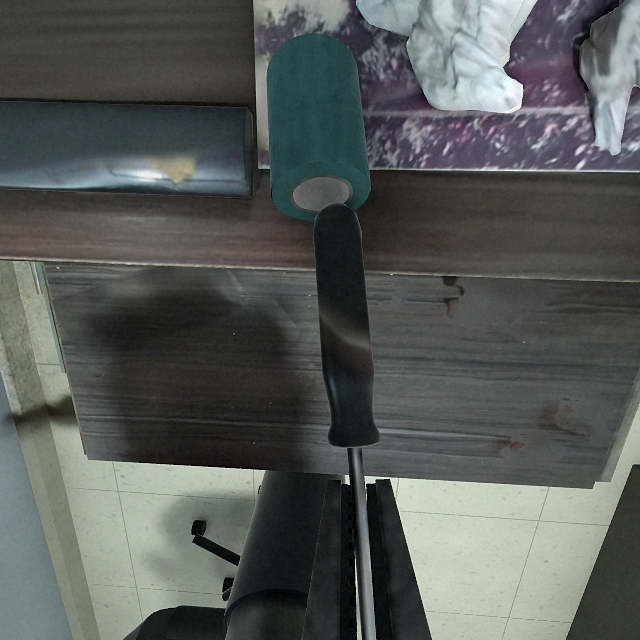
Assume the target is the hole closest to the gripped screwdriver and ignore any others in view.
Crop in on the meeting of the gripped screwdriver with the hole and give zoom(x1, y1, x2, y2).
zoom(240, 110, 530, 400)
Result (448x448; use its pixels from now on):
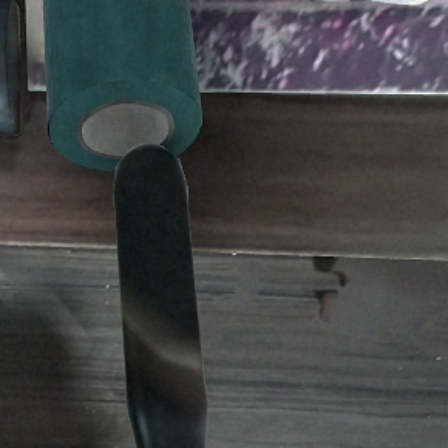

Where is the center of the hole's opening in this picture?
[125, 131]

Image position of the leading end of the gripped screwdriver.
[146, 149]

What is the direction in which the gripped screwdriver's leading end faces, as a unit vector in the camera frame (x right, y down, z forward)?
[-0.07, -0.98, 0.19]

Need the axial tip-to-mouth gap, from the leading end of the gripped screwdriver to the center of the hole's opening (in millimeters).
0.1 mm

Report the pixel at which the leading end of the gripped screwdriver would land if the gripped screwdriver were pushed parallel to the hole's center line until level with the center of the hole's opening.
[146, 149]

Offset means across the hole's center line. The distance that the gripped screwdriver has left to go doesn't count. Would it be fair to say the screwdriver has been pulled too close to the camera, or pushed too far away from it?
pushed

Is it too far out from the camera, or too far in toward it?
Too far out from the camera, 8.2 mm.

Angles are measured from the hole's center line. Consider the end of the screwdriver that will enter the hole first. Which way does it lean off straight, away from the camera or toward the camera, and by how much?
Toward the camera, 2°
